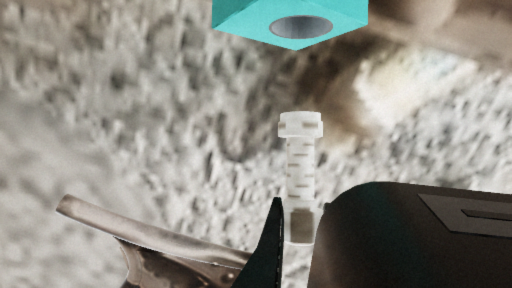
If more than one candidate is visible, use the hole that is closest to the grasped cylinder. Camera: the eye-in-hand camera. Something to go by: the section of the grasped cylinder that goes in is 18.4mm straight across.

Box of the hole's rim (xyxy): [271, 16, 329, 38]
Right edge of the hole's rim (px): [329, 27]
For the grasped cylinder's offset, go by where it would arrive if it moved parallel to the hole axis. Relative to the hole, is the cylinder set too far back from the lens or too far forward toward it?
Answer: Too far back from the lens, 7.9 mm.
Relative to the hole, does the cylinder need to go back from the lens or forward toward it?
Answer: Forward toward the lens, 7.9 mm.
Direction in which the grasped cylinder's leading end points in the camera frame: [0.01, -1.00, 0.05]
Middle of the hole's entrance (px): [300, 28]
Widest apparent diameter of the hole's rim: 58 px
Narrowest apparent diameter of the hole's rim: 22 px
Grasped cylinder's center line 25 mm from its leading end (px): [300, 172]
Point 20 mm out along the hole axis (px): [299, 77]
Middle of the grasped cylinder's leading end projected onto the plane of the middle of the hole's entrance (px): [301, 35]
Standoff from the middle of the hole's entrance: 33.3 mm
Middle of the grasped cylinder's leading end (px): [300, 113]
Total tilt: 1 degree
